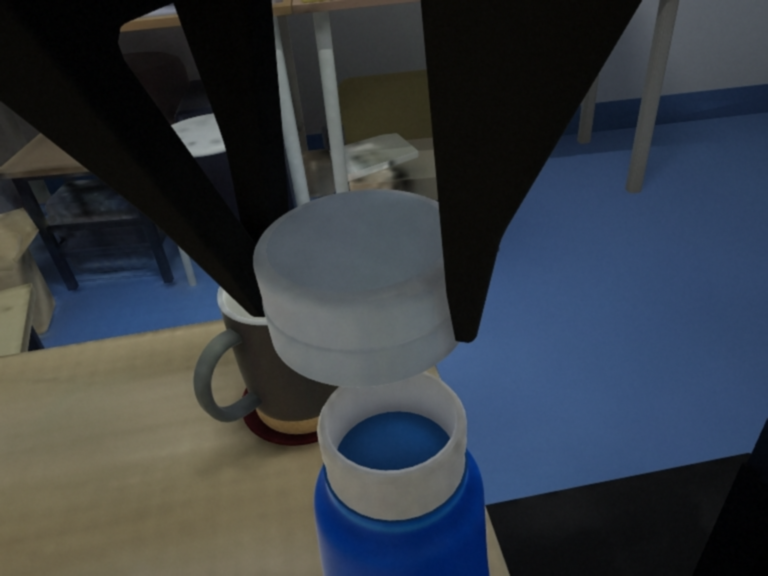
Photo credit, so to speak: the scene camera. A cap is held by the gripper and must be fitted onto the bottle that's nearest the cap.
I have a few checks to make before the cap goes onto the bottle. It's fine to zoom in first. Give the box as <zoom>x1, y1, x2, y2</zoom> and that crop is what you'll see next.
<zoom>150, 110, 530, 490</zoom>
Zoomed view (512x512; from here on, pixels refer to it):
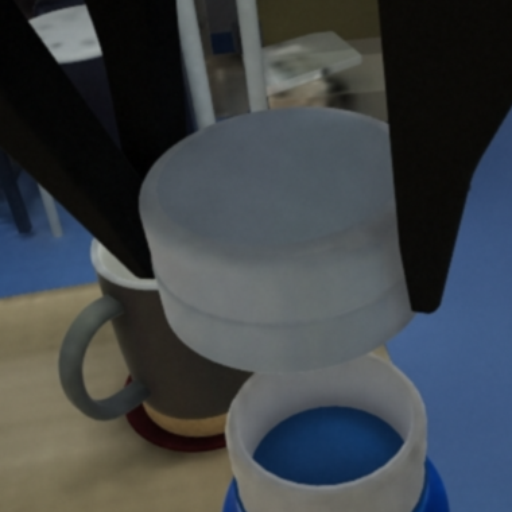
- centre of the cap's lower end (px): x=295, y=279
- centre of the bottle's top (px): x=324, y=412
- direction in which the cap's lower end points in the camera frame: [0.09, 0.80, 0.60]
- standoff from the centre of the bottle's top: 28.6 mm
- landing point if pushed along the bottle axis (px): x=310, y=405
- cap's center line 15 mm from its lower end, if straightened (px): x=286, y=198

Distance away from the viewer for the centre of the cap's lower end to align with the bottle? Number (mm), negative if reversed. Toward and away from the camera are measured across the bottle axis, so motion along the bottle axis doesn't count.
-2.1

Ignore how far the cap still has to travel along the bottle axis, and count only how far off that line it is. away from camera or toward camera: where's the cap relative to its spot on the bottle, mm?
away from camera, 2.1 mm

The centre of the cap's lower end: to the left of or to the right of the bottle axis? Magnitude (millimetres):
2.4 mm left

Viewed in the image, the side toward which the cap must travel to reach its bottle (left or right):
Right

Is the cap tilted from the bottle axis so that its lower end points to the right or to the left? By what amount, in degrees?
1° right

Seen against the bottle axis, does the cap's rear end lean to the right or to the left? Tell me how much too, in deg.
1° left
